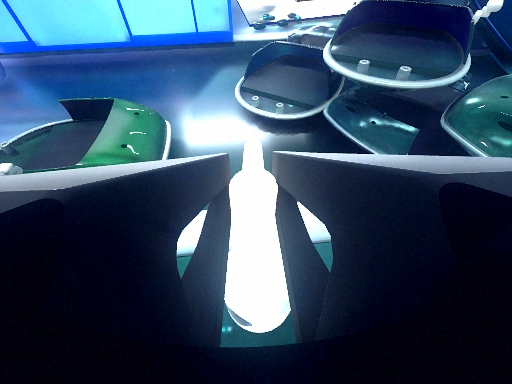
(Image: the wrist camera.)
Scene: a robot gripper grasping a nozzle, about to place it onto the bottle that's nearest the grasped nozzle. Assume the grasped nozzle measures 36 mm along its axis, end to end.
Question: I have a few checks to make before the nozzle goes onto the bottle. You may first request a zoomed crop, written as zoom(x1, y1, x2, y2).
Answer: zoom(150, 100, 370, 320)
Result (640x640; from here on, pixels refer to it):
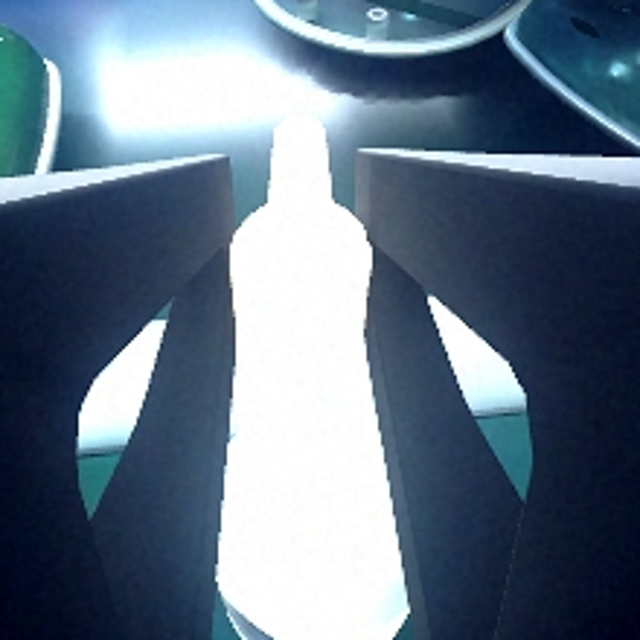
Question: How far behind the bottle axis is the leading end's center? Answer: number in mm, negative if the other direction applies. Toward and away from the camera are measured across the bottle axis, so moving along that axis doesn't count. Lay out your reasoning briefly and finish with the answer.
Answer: Leading end at x=301, y=338, bottle at x=324, y=445
Gap along the axis ≈ 25.5 mm
Pushed straight on, it lands at x=304, y=425
Its miss has a component of 20.8 px away from the viewer
Scale that way ≈ 5.74 px/mm
Offset = 20.8 / 5.74 = 3.6 mm
So: 3.6
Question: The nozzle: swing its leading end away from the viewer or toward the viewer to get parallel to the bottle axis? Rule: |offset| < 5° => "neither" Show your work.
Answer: Leading end at x=301, y=338
30 mm back along its center line: x=292, y=171
If it were straight, that would be at x=296, y=173
The difference has a component of 3.0 px away from the viewer
At about 6.79 px/mm, that's 3.0 / 6.79 = 0.4 mm
Its top leans asin(0.4 / 30) = 1° that way, so its leading end points toward the viewer
So: neither
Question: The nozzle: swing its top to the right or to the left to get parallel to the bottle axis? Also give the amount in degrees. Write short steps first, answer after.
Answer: Leading end at x=301, y=338
30 mm back along its center line: x=292, y=171
If it were straight, that would be at x=296, y=173
The difference has a component of 3.6 px to the left
At about 9.91 px/mm, that's 3.6 / 9.91 = 0.4 mm
Its top leans asin(0.4 / 30) = 1° that way, so its leading end points to the right
So: 1° right
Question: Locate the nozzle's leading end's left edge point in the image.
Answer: x=237, y=339
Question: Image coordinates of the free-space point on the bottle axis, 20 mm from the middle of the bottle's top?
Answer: x=326, y=383
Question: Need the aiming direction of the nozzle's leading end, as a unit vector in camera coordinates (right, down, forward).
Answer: [0.02, 0.64, 0.76]
